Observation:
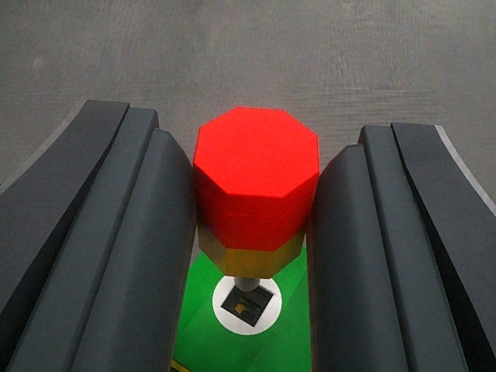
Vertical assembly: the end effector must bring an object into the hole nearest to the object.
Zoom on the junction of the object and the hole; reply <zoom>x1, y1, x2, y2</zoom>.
<zoom>160, 170, 360, 370</zoom>
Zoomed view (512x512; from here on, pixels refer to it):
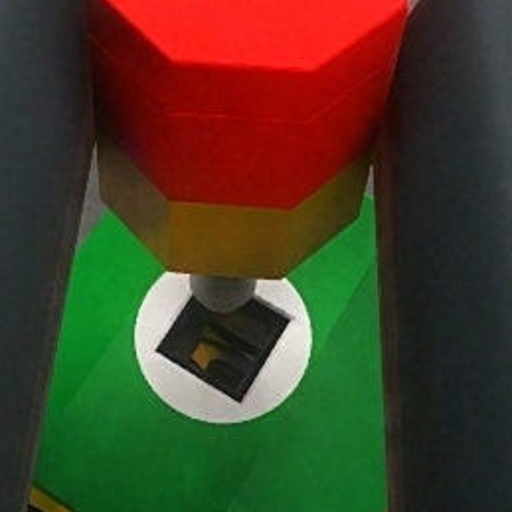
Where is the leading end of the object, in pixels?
(221, 292)
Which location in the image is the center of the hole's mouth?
(223, 334)
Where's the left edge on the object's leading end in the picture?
(191, 290)
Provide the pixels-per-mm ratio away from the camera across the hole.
13.1
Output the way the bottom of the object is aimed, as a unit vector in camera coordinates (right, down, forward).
[-0.04, 0.64, 0.77]
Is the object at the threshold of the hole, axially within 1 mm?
Yes
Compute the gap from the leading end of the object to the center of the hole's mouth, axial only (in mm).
0.6
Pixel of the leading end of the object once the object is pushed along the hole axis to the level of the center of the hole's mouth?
(221, 295)
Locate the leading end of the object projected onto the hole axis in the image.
(223, 330)
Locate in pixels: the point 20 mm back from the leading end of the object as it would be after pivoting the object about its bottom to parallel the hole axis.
(228, 161)
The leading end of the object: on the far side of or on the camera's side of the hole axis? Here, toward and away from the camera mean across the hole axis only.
Far side
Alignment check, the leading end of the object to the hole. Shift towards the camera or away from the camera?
Towards
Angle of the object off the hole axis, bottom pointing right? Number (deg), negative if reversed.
-1
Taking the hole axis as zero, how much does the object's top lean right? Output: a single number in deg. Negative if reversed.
1
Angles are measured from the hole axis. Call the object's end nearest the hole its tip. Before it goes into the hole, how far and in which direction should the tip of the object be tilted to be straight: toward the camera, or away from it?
5° away from the camera
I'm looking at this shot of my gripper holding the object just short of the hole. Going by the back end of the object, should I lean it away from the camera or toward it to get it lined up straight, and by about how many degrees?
Toward the camera, 5°
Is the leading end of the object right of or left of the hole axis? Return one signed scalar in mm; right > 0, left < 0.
-0.3
